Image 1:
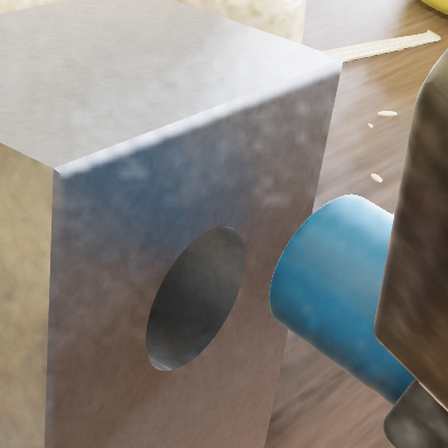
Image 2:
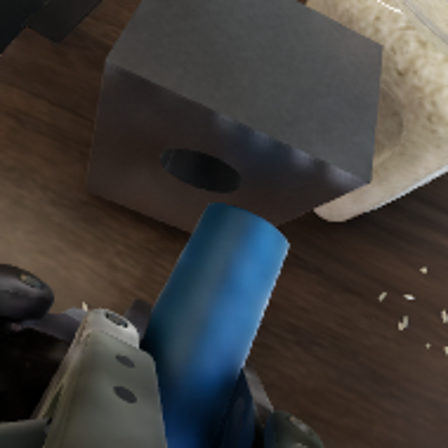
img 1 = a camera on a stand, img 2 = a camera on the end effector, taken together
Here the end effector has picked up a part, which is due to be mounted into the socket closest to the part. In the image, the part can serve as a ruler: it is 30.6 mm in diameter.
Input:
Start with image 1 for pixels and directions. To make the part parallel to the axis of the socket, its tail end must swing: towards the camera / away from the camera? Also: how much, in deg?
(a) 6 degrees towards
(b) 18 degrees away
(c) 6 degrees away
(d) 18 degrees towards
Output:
c
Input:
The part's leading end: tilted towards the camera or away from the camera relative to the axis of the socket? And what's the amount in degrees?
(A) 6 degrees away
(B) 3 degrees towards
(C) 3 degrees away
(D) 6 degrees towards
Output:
A
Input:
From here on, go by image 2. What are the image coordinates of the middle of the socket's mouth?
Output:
[200, 172]
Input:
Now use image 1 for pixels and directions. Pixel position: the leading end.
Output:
[319, 259]
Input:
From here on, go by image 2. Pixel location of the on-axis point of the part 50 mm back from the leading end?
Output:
[171, 389]
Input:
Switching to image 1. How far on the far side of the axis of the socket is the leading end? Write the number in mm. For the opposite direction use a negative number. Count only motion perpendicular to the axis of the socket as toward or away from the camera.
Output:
+11
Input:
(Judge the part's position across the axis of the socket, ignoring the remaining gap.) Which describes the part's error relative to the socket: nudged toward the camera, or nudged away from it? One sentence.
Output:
It's nudged away from the camera.
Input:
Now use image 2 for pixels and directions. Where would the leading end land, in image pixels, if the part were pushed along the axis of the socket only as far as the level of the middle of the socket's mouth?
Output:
[257, 186]
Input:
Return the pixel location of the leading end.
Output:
[246, 226]
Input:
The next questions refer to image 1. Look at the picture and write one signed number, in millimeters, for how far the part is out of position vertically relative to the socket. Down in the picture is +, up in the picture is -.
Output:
-18 mm
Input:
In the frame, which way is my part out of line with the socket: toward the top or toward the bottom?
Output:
top
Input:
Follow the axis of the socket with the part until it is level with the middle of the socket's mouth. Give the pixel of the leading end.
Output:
[259, 231]
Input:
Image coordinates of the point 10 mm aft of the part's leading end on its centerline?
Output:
[355, 284]
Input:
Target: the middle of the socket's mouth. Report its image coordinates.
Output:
[197, 300]
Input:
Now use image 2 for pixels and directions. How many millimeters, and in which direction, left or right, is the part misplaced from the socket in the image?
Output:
21 mm, right
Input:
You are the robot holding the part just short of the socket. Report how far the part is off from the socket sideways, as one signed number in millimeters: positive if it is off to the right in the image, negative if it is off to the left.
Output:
+21 mm
